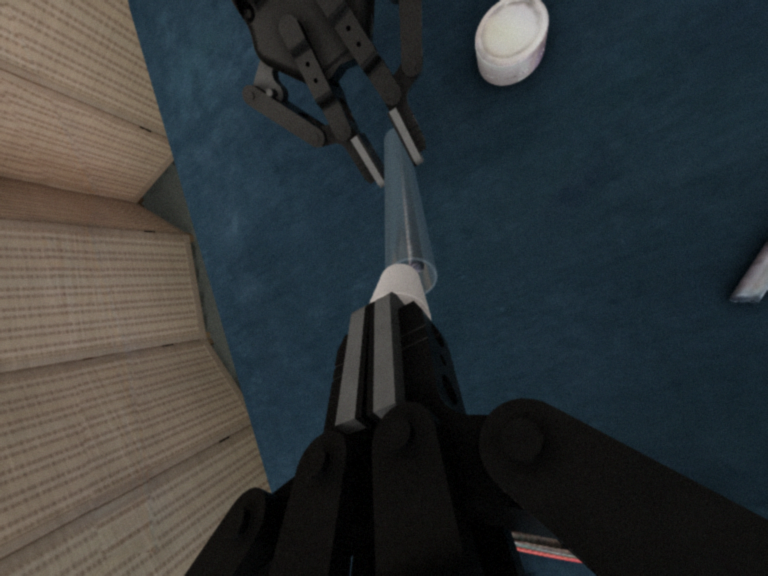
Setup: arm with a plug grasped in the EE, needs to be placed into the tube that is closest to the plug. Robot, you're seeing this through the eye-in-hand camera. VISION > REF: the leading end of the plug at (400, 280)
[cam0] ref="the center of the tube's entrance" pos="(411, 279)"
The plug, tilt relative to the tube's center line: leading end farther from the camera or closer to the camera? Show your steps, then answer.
If it were straight, the plug would be seen about 39° from end-on
It's seen about 30° from end-on
Its rear end leans 39 - 30 = 9° closer to the camera, so its leading end points farther from the camera
So: Farther
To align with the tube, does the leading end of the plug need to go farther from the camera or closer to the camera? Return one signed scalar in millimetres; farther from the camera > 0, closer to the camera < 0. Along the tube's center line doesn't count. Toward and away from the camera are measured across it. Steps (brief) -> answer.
Leading end at (400, 280), tube at (411, 279)
Gap along the axis ≈ 4.1 mm
Pushed straight in, it lands at (399, 273)
Its miss has a component of 6.8 px closer to the camera
Scale that way ≈ 1.95 px/mm
Offset = 6.8 / 1.95 = 3.5 mm
So: 3.5
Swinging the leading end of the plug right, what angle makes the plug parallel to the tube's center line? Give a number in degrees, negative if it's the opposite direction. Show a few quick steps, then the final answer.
Leading end at (400, 280)
10 mm back along its center line: (399, 294)
If it were straight, that would be at (401, 297)
The difference has a component of 1.7 px left
At about 2.78 px/mm, that's 1.7 / 2.78 = 0.6 mm
Its rear end leans asin(0.6 / 10) = 3° that way, so its leading end points right
So: -3
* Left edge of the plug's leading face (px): (380, 281)
